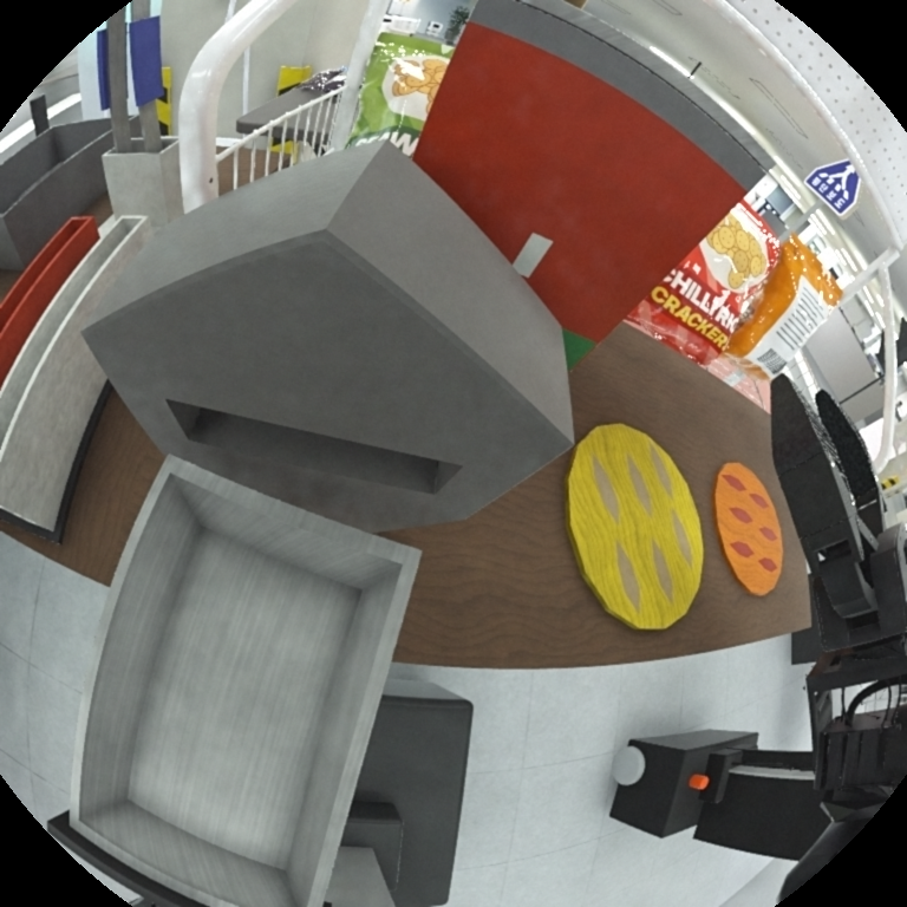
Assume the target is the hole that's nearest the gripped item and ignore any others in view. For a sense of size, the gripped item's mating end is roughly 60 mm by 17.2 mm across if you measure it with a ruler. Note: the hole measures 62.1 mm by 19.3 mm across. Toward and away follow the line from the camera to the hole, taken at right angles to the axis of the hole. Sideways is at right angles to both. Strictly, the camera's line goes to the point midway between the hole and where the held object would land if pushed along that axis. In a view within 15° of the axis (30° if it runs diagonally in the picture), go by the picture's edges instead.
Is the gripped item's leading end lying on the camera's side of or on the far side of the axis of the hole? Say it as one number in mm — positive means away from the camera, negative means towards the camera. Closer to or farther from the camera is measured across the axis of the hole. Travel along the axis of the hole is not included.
+9.6

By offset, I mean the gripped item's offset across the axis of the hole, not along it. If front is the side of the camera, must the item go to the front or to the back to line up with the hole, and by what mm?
To the front, 9.6 mm.

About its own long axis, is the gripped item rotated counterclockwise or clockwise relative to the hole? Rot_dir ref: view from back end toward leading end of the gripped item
Counterclockwise

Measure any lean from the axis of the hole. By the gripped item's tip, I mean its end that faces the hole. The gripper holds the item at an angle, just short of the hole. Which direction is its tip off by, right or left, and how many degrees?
Right, 10.0 degrees

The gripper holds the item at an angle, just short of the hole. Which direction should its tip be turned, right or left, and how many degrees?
Left, 10.0 degrees

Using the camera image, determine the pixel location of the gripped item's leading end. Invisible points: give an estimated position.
[288, 512]

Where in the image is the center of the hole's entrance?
[308, 451]

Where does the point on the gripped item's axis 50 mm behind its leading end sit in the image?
[219, 722]

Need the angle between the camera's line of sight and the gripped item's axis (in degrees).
78.4 degrees

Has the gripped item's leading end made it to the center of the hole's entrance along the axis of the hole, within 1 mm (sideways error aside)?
No

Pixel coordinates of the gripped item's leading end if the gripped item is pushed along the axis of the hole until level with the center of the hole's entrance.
[299, 466]
